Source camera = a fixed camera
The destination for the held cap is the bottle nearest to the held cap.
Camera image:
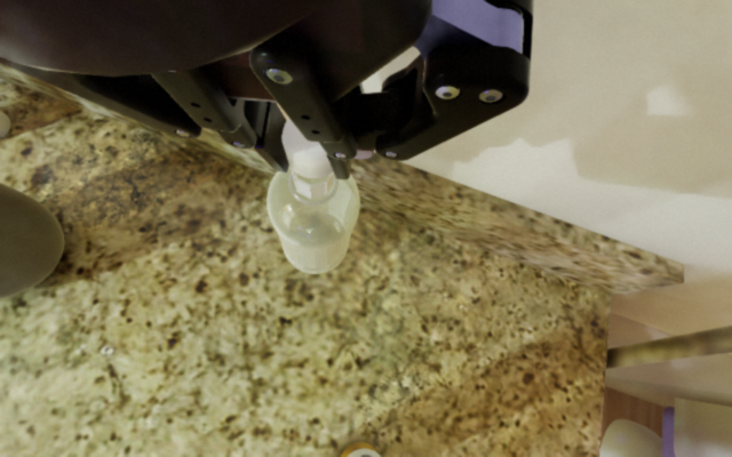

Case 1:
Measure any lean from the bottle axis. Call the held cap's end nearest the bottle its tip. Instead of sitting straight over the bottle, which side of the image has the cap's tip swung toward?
Right

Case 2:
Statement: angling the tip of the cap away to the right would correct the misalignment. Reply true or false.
false

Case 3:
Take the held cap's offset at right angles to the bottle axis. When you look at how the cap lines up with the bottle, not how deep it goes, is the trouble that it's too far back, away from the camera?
Yes

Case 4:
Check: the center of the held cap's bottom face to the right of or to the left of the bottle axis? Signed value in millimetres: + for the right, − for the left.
1.3

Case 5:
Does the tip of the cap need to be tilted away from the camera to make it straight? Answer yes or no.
yes

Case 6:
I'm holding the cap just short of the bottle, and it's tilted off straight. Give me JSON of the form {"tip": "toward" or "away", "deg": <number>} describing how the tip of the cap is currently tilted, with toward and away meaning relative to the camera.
{"tip": "toward", "deg": 5}

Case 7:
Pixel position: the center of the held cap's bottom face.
(315, 155)

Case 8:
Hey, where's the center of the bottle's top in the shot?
(312, 167)

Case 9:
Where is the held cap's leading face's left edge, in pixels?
(287, 156)

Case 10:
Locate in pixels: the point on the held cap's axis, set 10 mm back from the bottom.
(312, 143)

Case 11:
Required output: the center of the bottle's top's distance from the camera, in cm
17.9 cm

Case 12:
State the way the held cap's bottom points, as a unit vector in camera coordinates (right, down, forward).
[-0.02, 0.38, 0.93]

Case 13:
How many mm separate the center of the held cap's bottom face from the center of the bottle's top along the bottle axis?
2.6 mm

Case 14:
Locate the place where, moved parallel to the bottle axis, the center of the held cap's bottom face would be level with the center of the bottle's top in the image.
(315, 157)

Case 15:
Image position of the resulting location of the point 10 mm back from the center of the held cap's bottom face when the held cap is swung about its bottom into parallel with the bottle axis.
(314, 144)
